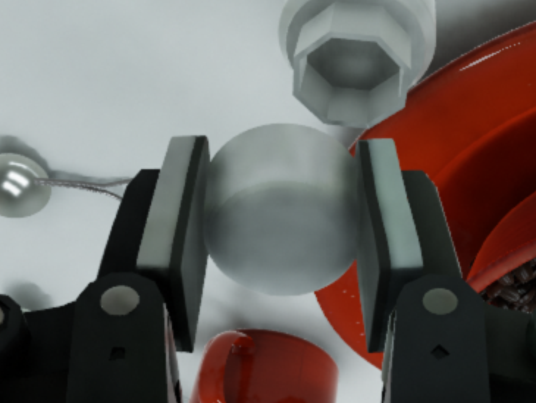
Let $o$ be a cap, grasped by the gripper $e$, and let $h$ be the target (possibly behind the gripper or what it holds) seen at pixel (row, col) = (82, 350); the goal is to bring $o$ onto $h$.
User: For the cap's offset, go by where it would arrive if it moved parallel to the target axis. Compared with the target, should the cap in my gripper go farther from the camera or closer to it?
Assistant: It should go closer to the camera.
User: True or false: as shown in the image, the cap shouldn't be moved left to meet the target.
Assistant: True
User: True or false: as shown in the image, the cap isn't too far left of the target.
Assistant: False
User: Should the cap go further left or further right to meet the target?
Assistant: right
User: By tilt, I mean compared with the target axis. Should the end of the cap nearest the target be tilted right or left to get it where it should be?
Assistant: right
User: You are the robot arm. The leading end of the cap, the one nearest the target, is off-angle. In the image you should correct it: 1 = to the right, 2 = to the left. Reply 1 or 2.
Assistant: 1
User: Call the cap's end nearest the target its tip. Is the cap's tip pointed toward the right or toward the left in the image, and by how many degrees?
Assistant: Toward the left, 7°
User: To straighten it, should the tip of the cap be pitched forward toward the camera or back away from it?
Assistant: The tip should be pitched forward toward the camera.
